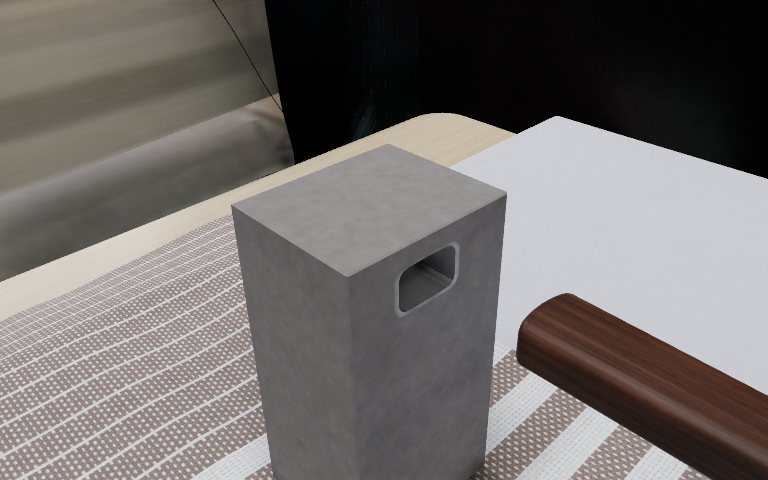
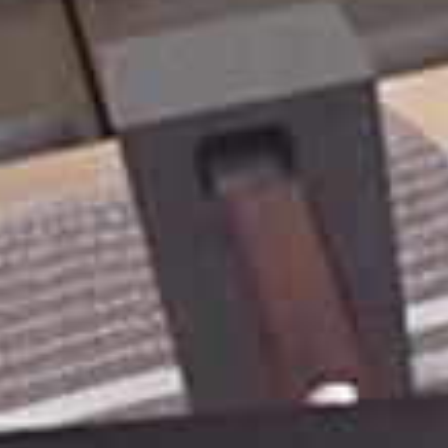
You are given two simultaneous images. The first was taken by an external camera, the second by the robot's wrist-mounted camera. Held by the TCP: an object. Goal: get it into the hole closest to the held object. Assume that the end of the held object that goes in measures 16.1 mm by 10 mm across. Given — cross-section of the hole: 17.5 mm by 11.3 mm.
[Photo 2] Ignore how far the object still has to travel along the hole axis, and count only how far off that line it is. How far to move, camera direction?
4.1 mm away from the camera.
